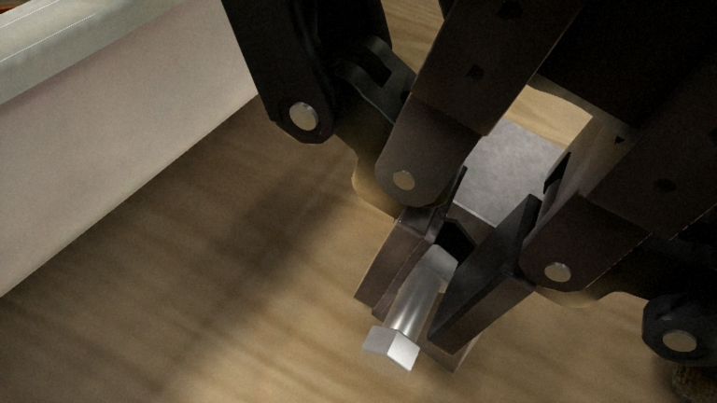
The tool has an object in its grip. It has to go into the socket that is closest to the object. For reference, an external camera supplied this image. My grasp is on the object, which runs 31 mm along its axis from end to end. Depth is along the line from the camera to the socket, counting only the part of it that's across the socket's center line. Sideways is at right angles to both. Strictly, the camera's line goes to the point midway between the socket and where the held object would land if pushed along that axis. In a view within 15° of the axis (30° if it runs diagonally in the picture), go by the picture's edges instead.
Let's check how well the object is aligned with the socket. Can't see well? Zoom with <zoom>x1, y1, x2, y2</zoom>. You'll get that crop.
<zoom>270, 173, 500, 403</zoom>
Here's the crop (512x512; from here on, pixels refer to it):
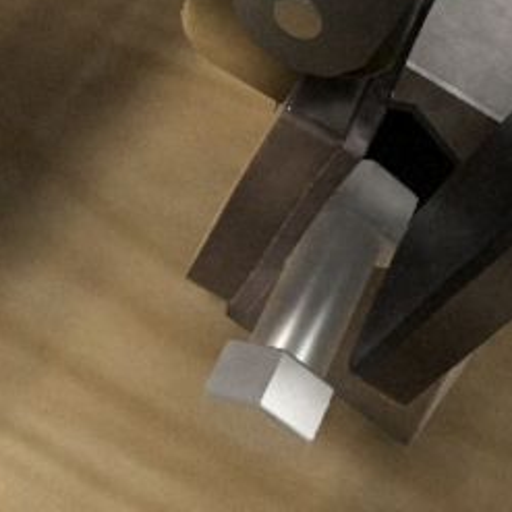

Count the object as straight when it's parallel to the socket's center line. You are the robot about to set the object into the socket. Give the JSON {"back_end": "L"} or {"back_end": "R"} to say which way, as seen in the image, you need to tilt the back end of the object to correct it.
{"back_end": "L"}

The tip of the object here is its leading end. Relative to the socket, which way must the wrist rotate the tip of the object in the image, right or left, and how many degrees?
Right, 13 degrees
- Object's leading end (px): (366, 188)
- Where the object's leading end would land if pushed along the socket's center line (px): (385, 166)
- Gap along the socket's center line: 4.2 mm
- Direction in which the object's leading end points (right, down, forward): [0.44, -0.73, 0.53]

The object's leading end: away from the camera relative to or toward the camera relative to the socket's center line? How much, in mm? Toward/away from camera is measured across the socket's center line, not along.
Away, 2.6 mm

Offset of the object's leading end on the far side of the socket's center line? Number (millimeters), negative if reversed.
2.6

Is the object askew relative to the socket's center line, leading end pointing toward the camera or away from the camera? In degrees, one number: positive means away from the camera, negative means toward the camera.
-4

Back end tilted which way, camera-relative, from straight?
Away from the camera.
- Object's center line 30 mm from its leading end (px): (257, 419)
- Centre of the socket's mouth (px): (395, 156)
